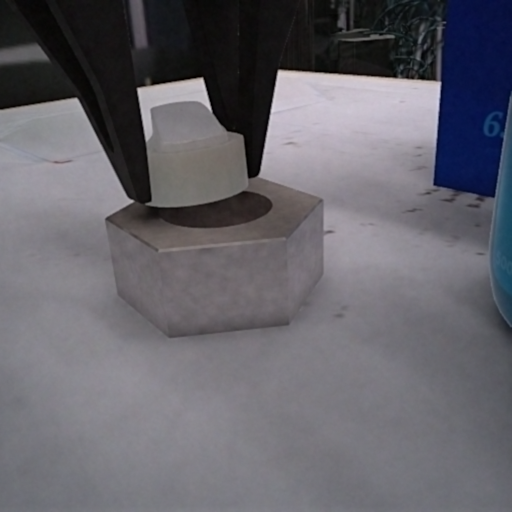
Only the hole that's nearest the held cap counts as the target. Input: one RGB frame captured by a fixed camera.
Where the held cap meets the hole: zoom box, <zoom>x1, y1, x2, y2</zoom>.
<zoom>70, 70, 320, 320</zoom>
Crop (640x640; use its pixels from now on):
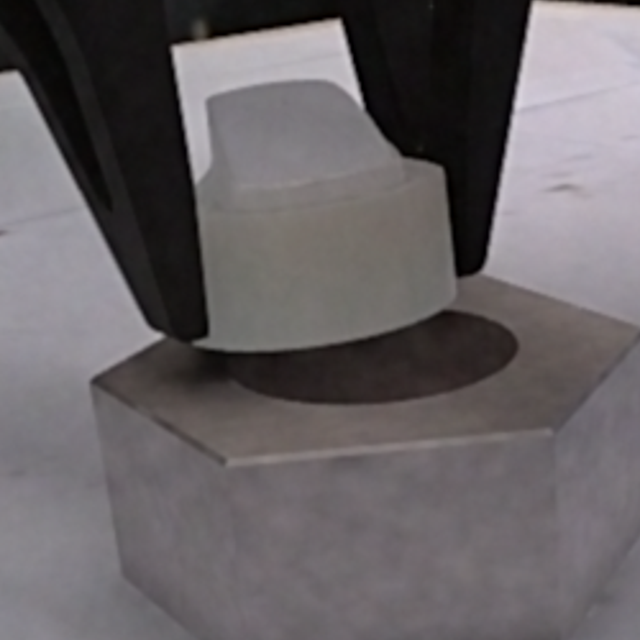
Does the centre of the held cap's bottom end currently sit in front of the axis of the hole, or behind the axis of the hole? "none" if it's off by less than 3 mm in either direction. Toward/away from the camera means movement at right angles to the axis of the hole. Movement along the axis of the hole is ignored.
none
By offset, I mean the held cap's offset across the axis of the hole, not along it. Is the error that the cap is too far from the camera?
Yes
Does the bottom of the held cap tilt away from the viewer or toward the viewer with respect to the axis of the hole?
toward
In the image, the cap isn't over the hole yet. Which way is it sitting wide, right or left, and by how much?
Left, 5.7 mm
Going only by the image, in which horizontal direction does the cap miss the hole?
Leftward
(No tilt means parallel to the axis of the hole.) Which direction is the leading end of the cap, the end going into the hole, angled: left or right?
right
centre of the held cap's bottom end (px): (320,309)
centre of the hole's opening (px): (373,351)
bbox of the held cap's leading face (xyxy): [181, 273, 455, 352]
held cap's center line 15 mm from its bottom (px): (298,178)
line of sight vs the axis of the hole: 71 degrees
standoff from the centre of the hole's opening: 4.8 mm
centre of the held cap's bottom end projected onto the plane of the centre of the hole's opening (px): (324,349)
